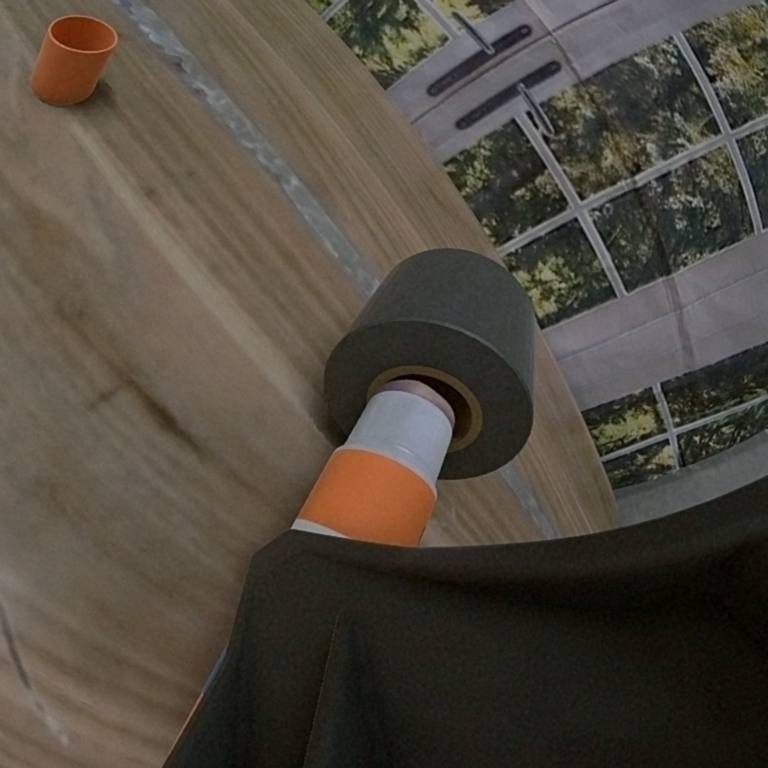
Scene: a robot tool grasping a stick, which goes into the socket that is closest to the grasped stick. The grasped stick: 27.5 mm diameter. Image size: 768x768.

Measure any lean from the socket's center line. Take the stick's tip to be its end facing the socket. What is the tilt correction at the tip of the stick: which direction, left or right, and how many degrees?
Left, 3°

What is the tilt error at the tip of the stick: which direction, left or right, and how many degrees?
Right, 3°

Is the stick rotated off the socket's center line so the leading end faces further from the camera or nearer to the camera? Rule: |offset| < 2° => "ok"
nearer

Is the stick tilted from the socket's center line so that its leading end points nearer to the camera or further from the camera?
nearer

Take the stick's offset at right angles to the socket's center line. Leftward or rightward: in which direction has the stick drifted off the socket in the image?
Leftward

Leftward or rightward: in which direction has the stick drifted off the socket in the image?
Leftward

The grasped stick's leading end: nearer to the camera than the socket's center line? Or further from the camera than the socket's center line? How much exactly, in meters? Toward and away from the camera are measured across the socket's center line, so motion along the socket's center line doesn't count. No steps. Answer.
nearer, 0.003 m

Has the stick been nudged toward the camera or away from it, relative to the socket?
Toward it
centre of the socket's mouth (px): (423, 413)
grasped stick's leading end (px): (415, 406)
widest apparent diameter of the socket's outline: 100 px
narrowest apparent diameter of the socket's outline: 69 px
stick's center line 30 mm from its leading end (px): (373, 498)
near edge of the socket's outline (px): (436, 378)
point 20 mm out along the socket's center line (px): (403, 468)
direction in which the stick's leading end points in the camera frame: [0.37, -0.70, 0.61]

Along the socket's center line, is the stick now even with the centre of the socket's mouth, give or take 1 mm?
yes
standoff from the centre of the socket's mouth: 0.001 m
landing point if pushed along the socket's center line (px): (416, 404)
